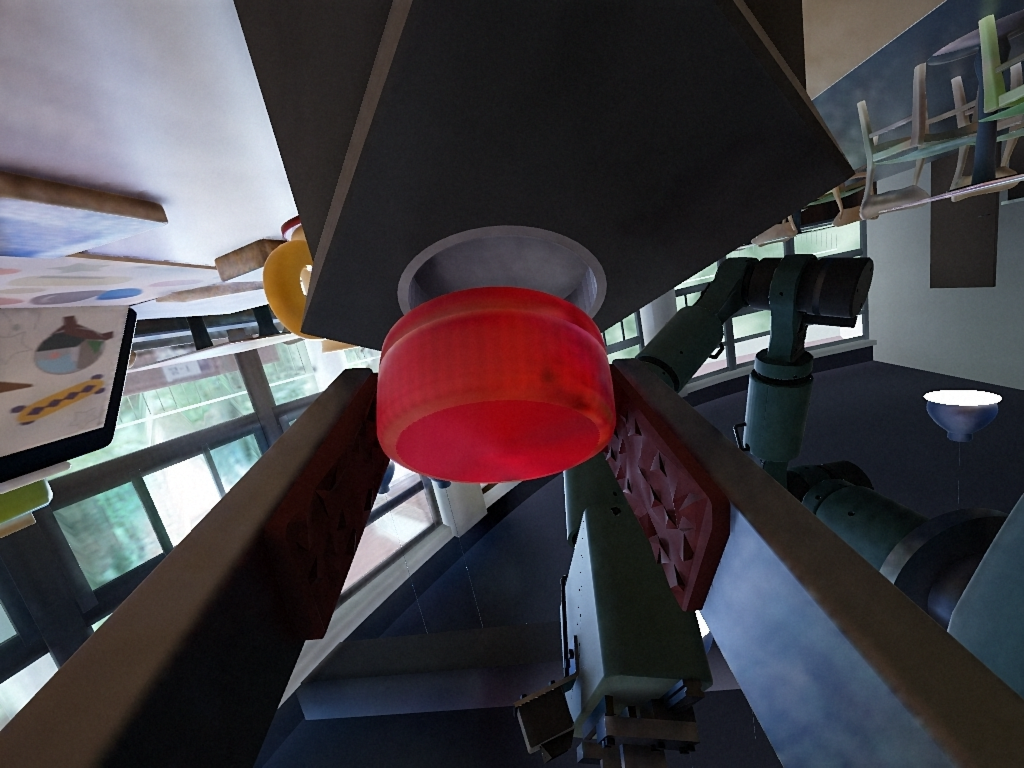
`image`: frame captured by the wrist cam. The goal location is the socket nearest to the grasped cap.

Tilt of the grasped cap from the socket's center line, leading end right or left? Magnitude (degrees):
0.5 degrees left
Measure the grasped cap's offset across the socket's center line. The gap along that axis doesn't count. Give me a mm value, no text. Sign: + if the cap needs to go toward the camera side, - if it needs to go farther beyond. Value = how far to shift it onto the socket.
-8.3
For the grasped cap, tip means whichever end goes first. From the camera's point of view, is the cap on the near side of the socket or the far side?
The near side.
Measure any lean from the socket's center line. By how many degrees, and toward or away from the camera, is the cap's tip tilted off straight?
8.5 degrees, away from the camera.
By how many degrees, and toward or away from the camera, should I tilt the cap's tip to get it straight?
8.5 degrees, toward the camera.
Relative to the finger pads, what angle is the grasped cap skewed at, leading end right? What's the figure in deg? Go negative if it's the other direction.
-0.2
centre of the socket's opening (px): (503, 304)
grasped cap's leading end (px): (494, 365)
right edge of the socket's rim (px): (595, 300)
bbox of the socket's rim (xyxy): [407, 234, 596, 349]
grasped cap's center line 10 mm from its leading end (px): (497, 411)
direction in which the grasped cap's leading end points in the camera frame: [-0.07, -0.84, 0.53]
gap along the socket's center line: 0.0196 m
